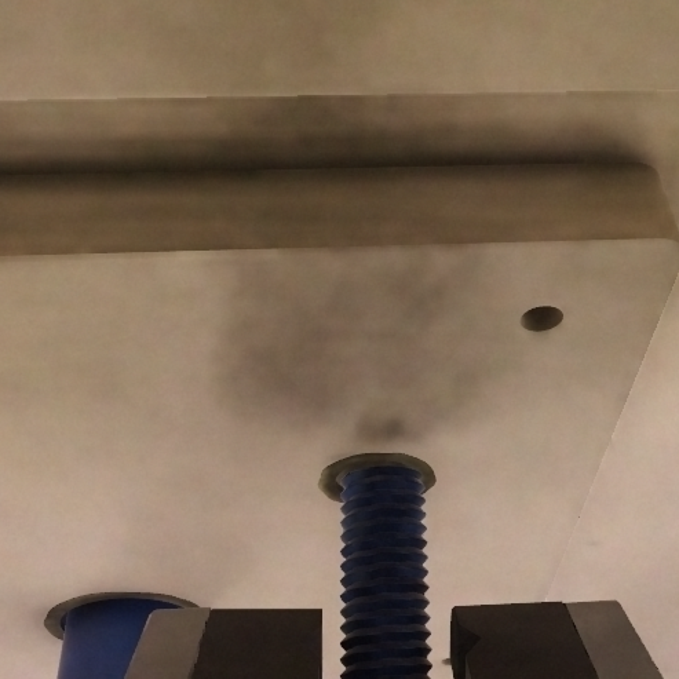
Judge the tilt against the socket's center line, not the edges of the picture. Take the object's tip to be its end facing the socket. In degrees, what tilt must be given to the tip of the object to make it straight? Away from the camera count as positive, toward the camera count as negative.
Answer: +11°

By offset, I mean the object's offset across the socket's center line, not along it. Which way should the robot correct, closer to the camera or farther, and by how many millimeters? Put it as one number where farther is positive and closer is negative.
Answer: +8.7 mm

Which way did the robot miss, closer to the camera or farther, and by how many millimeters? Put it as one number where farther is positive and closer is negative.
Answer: -8.7 mm

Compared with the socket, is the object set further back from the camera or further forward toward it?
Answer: Further forward

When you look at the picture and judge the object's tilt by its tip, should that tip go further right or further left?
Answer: The tip should go further left.

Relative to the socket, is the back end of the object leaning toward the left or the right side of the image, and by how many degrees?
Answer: Toward the left side, 2 degrees

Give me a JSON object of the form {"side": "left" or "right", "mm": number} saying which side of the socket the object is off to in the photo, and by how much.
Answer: {"side": "right", "mm": 0.6}

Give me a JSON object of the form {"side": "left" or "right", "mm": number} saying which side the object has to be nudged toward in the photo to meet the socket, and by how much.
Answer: {"side": "left", "mm": 0.6}
